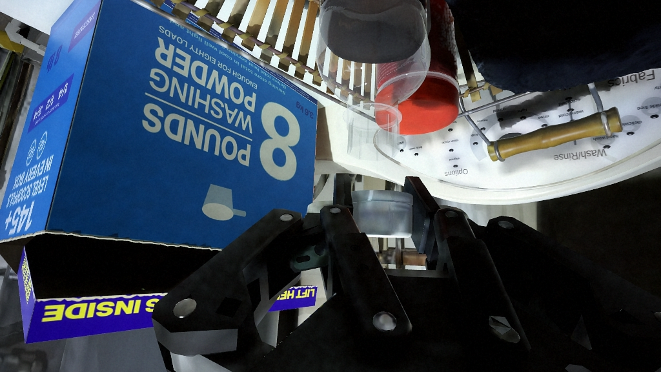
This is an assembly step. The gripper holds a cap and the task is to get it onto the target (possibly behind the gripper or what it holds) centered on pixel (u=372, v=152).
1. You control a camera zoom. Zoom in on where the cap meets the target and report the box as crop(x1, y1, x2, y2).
crop(300, 80, 480, 260)
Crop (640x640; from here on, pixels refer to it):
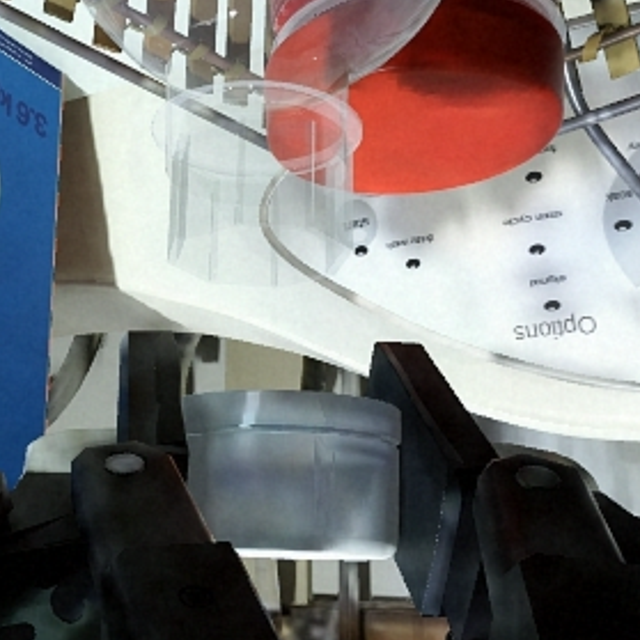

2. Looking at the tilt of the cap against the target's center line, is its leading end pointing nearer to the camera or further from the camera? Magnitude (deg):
4 degrees nearer

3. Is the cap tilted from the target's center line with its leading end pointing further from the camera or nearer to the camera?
Nearer

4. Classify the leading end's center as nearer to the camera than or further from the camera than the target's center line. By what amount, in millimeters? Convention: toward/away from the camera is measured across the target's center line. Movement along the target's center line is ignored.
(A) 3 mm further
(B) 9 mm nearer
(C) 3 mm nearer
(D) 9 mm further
C

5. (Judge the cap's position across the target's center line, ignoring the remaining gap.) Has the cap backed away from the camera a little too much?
No
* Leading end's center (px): [282, 409]
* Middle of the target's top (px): [256, 257]
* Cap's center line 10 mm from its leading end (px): [280, 483]
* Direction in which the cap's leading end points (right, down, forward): [0.05, -0.98, 0.18]
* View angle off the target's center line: 69 degrees

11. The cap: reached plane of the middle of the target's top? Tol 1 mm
No
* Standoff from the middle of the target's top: 23 mm
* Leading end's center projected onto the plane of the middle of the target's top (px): [284, 250]
